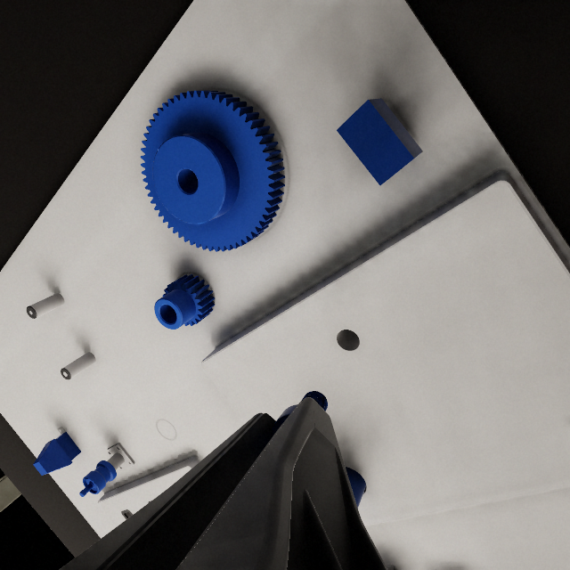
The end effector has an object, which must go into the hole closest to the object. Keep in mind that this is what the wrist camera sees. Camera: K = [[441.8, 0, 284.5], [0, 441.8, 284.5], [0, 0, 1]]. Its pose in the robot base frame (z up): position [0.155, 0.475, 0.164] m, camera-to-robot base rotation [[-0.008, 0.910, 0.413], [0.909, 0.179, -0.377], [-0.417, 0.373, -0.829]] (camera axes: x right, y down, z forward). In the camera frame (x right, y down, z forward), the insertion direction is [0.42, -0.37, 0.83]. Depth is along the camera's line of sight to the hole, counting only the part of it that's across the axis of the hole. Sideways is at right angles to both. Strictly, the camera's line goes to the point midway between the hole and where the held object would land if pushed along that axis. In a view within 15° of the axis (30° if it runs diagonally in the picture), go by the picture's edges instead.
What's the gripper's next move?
Tilt the object's back end 22° away from the viewer, pivoting on its leading end. Shift the object 2 mm to the left and 3 mm toward the viewer. Then guide it straight in.
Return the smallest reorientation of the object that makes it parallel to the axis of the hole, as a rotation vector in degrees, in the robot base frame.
[8, 20, 0]
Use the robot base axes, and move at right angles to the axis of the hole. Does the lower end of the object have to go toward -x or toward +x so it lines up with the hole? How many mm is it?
3 mm -x
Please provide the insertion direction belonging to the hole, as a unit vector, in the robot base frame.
[0.00, 0.00, -1.00]
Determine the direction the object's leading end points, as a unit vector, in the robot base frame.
[0.34, -0.14, -0.93]
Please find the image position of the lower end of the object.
(315, 403)
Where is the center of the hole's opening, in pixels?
(347, 340)
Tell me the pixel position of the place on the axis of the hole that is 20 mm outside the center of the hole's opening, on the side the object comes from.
(330, 367)
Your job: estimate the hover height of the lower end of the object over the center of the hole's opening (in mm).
36
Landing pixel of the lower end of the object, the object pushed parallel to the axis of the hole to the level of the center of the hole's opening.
(348, 347)
